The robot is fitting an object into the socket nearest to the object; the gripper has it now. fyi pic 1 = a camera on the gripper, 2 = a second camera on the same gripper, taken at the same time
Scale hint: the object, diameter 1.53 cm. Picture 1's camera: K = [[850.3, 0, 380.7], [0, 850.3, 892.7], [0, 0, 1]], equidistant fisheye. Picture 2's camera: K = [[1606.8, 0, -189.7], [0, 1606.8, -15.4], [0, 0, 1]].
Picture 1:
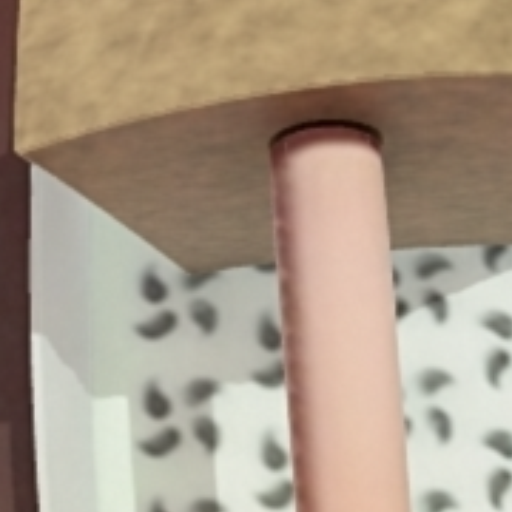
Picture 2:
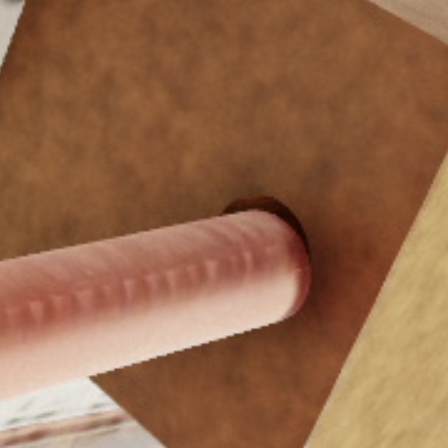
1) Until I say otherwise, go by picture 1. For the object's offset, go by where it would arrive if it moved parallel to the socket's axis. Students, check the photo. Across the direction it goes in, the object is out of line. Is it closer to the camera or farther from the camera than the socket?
Closer
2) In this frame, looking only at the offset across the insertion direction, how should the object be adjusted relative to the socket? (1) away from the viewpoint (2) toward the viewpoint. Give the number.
1
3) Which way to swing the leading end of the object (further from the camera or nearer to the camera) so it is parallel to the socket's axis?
Nearer
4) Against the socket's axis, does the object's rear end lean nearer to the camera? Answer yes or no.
Yes
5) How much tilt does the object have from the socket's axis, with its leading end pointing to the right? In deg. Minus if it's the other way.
-1
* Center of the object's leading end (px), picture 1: [324, 152]
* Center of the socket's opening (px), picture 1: [325, 143]
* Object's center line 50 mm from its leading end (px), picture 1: [350, 476]
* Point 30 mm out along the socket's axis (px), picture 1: [336, 325]
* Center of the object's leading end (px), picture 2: [260, 266]
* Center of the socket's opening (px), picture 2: [259, 253]
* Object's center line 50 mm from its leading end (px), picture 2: [17, 325]
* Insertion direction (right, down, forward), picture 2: [0.78, 0.02, 0.62]
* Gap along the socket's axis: 0.0029 m
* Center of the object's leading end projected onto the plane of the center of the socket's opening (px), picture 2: [273, 264]
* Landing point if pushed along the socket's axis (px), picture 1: [323, 135]
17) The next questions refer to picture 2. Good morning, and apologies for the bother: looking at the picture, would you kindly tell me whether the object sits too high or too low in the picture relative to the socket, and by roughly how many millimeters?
Too low, by 1.8 mm
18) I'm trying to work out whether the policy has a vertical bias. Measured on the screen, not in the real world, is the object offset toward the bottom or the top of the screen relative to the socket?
Bottom
